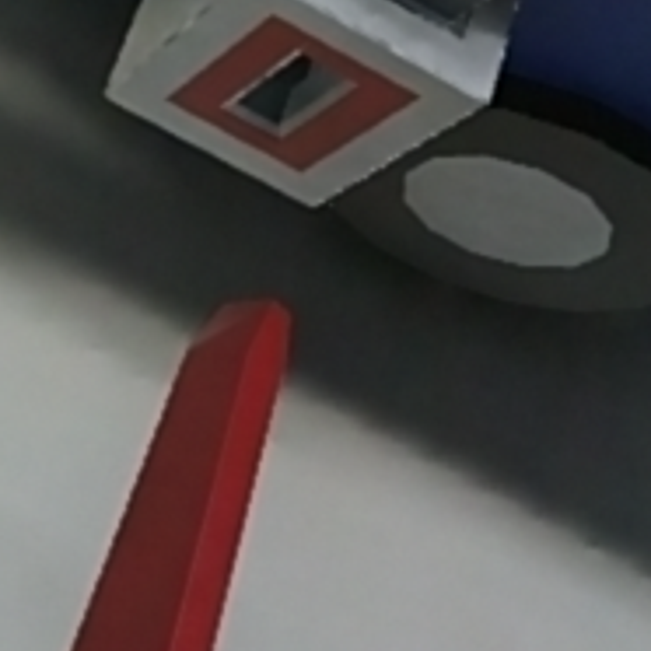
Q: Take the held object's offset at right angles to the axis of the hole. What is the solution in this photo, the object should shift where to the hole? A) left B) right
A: A

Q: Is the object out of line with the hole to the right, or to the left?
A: right

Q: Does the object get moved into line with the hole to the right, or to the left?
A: left

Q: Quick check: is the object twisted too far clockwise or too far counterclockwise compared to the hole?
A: clockwise

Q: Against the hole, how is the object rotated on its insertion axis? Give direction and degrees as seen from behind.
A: Clockwise 18°

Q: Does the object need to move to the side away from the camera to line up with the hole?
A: Yes

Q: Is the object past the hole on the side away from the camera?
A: No
